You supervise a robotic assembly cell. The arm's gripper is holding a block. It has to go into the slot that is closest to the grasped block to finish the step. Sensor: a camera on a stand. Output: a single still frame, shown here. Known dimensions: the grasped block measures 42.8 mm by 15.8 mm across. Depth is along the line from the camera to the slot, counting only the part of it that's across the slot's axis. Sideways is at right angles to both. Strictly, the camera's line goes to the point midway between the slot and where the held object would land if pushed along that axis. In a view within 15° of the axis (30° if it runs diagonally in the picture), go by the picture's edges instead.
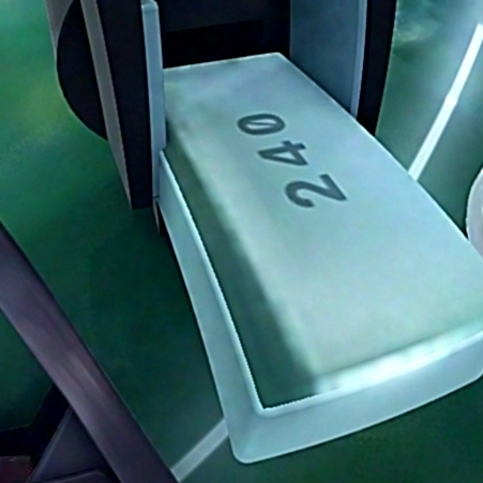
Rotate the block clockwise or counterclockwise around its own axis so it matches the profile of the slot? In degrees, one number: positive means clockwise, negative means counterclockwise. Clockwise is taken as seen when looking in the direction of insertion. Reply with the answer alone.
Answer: -1.0
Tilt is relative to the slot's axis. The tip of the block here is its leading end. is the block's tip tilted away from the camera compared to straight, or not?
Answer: yes
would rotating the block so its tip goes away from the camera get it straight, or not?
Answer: no
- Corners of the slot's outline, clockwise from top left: (108, 41), (264, 18), (259, 69), (113, 92)
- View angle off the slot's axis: 38.7°
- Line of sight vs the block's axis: 31.7°
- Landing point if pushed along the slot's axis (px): (192, 63)
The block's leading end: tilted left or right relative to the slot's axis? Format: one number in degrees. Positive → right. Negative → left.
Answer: -6.1
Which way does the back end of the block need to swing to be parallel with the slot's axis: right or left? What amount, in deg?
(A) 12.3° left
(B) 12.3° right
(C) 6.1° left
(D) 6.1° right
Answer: C
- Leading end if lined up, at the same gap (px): (202, 81)
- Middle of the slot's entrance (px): (189, 55)
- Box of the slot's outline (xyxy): [108, 18, 264, 92]
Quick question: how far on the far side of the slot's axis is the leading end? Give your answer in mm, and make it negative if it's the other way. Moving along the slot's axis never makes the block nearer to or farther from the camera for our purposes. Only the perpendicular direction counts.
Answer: 2.7
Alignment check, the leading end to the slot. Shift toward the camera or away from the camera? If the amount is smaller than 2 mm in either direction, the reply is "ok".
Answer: Toward
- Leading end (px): (205, 88)
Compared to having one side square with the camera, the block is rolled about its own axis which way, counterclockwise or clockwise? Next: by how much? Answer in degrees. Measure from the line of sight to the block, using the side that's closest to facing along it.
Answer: Clockwise, 33.9°
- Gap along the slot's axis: 11.4 mm
